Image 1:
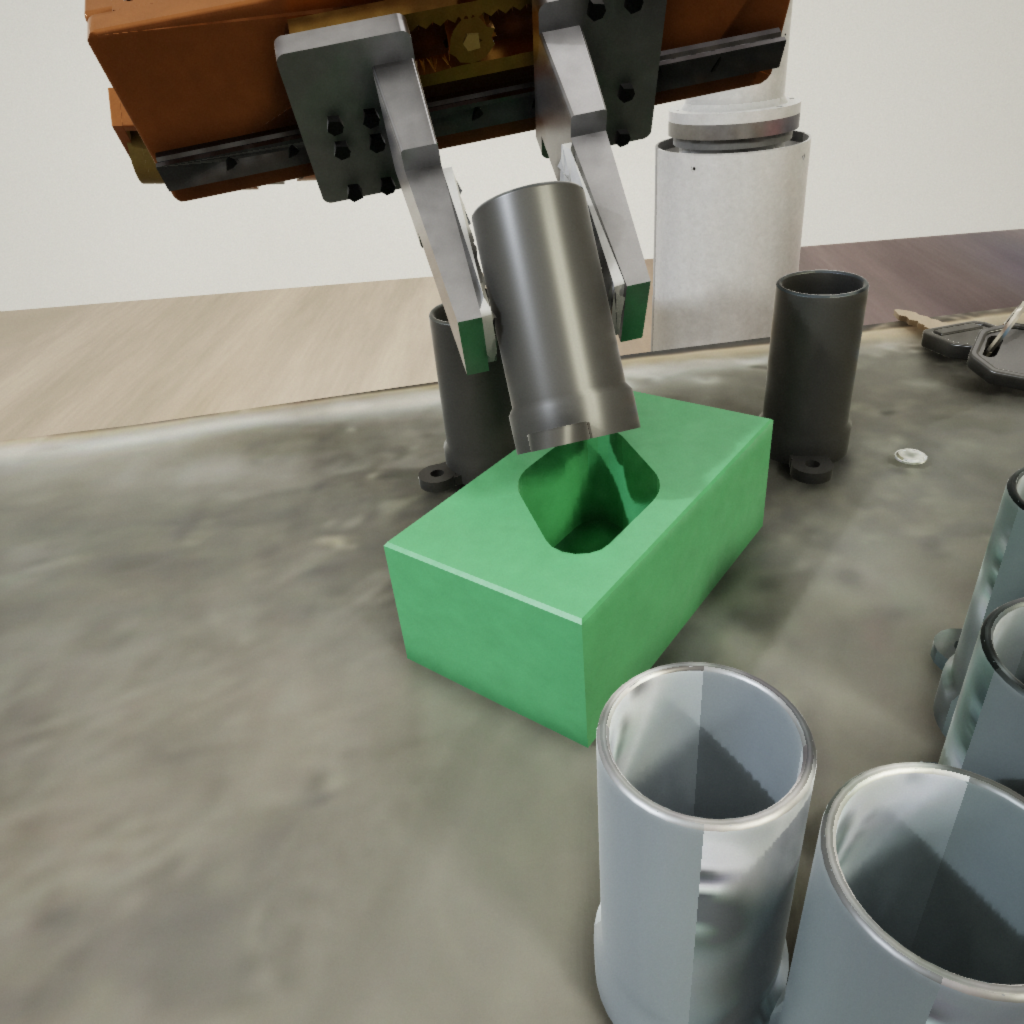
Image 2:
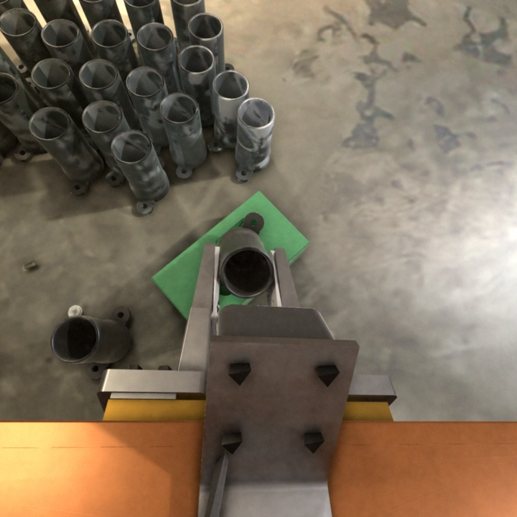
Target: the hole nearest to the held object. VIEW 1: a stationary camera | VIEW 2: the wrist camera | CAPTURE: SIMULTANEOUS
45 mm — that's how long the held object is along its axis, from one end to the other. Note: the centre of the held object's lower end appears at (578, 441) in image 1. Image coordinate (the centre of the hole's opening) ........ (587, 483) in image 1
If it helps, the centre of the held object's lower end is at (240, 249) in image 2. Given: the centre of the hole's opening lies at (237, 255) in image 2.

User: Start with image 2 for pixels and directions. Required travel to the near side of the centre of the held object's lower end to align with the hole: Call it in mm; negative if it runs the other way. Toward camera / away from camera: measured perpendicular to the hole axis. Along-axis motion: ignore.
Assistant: 0.3
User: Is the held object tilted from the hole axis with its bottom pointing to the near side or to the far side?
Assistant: far side
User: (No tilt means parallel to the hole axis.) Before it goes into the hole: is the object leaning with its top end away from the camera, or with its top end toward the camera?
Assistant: toward
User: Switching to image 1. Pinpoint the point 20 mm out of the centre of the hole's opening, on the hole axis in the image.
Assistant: (584, 389)
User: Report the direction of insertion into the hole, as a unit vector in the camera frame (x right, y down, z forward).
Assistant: [0.09, 0.84, 0.54]
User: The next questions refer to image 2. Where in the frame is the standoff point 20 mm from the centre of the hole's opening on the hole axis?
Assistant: (237, 243)
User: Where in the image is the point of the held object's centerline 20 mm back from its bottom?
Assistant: (243, 258)
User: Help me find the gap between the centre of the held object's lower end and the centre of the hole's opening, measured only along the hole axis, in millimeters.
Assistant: 9.7
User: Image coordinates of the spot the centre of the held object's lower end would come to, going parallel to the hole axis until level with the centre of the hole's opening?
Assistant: (240, 254)
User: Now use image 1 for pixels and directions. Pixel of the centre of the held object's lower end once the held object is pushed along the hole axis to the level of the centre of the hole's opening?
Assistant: (580, 484)
